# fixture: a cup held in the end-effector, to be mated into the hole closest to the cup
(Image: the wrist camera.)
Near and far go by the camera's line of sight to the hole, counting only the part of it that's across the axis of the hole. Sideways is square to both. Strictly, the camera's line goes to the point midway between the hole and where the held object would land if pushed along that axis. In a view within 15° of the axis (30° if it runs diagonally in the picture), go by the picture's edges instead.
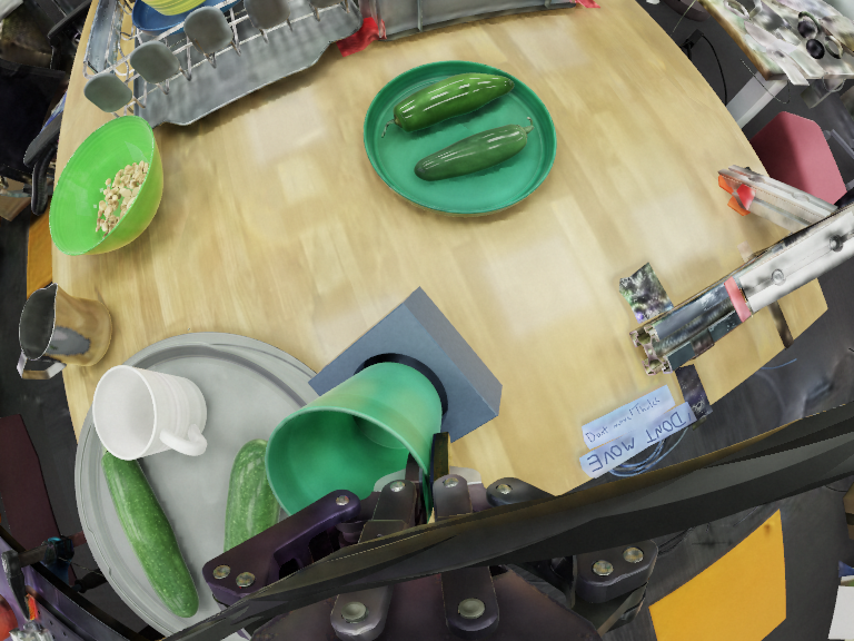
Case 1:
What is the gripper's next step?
Swing the cup's tail end 7° further from the camera, pivoting on its leading end. Then slide it straight in.
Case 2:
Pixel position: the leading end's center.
x=393, y=407
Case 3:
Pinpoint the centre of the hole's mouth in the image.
x=397, y=400
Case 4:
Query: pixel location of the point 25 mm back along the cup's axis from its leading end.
x=382, y=426
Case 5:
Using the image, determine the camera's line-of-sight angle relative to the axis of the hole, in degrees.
34
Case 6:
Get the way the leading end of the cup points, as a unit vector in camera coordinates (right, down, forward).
[0.17, -0.20, 0.96]
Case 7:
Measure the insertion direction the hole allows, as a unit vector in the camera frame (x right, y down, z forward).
[0.23, -0.31, 0.92]
